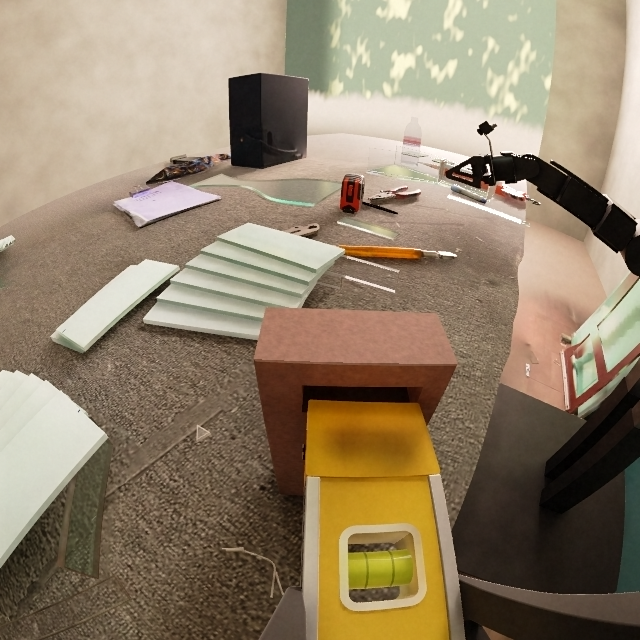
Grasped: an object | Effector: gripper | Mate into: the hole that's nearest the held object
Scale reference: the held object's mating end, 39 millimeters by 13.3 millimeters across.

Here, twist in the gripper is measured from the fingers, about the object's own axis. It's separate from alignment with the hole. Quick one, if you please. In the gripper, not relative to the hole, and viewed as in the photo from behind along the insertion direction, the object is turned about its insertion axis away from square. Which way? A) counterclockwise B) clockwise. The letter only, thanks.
A

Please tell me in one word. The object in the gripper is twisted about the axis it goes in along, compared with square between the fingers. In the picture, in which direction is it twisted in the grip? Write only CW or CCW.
CCW

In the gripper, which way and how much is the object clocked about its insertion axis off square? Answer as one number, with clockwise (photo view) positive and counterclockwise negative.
-2°

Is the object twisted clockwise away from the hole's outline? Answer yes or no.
Yes

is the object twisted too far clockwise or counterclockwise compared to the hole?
clockwise

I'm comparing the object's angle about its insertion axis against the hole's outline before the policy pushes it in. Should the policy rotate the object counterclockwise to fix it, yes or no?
Yes.

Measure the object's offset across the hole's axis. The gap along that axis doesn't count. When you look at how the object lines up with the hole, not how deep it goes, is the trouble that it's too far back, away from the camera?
Yes
